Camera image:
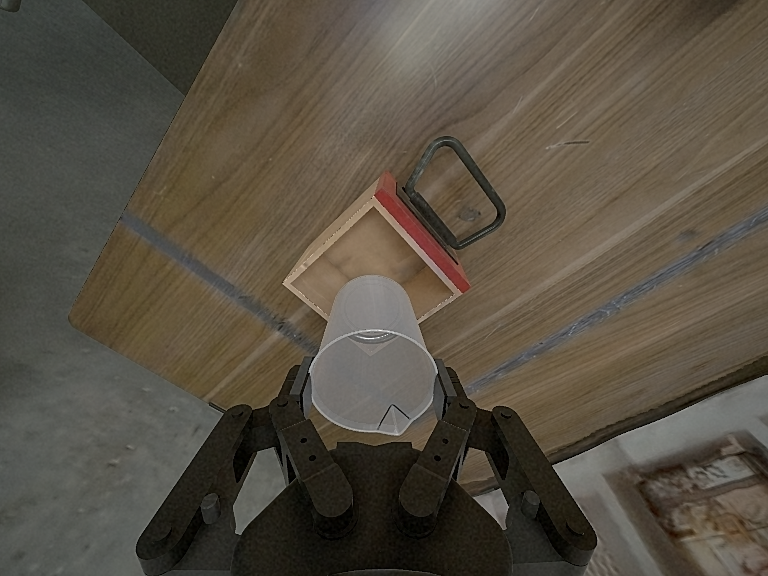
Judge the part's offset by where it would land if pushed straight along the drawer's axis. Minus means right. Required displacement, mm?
2.5 mm

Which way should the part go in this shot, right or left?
It should go left.

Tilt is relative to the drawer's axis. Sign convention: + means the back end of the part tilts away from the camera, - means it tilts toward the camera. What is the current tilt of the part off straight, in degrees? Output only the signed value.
-6.8

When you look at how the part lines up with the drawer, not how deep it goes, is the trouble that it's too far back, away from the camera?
Yes

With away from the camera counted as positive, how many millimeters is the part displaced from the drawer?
15.1 mm

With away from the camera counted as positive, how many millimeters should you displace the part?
-15.1 mm

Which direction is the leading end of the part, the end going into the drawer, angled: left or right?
left
